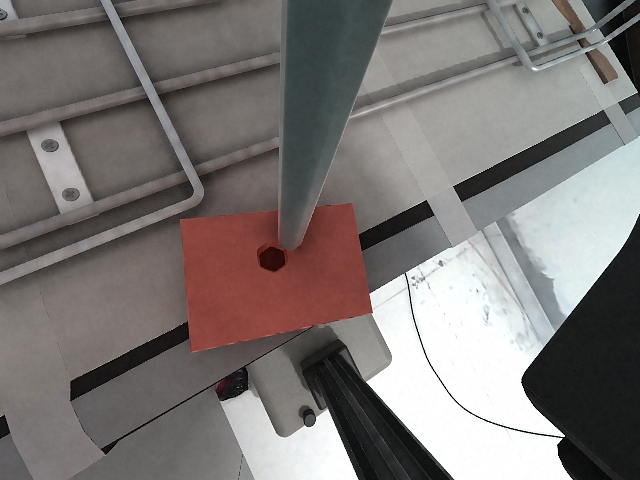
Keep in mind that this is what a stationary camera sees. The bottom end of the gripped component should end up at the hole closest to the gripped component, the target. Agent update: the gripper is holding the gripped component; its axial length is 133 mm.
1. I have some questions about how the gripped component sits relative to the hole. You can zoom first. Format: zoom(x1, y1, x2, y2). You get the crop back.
zoom(230, 180, 340, 290)
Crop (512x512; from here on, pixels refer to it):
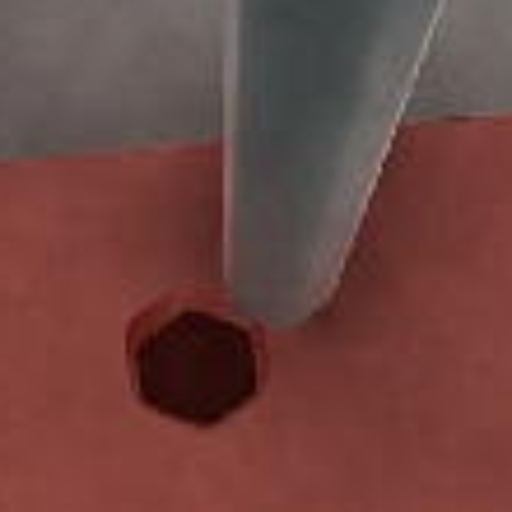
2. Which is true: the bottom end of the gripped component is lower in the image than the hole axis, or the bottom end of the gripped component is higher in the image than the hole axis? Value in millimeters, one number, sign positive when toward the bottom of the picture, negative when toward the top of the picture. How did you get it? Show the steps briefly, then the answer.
Lower end at (277, 276), hole at (198, 353)
Gap along the axis ≈ 4.6 mm
Pushed straight in, it lands at (273, 286)
Its miss has a component of 68.7 px toward the top of the picture
Scale that way ≈ 12.43 px/mm
Offset = 68.7 / 12.43 = 5.5 mm
Answer: -5.5
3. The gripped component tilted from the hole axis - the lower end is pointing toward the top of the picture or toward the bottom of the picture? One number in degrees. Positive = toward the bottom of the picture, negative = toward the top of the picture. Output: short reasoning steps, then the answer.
Lower end at (277, 276)
30 mm back along its center line: (310, 103)
If it were straight, that would be at (323, 176)
The difference has a component of 73.4 px toward the top of the picture
At about 19.51 px/mm, that's 73.4 / 19.51 = 3.8 mm
Its top leans asin(3.8 / 30) = 7° that way, so its lower end points toward the bottom of the picture
Answer: 7
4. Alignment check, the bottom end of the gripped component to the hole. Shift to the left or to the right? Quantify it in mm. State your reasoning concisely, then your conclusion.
Lower end at (277, 276), hole at (198, 353)
Gap along the axis ≈ 4.6 mm
Pushed straight in, it lands at (273, 286)
Its miss has a component of 73.2 px to the right
Scale that way ≈ 12.7 px/mm
Offset = 73.2 / 12.7 = 5.8 mm
Answer: left, 5.8 mm
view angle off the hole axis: 5 degrees
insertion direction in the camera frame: [-0.20, 0.16, 0.97]
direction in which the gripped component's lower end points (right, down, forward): [-0.18, 0.29, 0.94]
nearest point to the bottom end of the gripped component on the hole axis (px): (198, 347)
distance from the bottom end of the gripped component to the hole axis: 8.0 mm
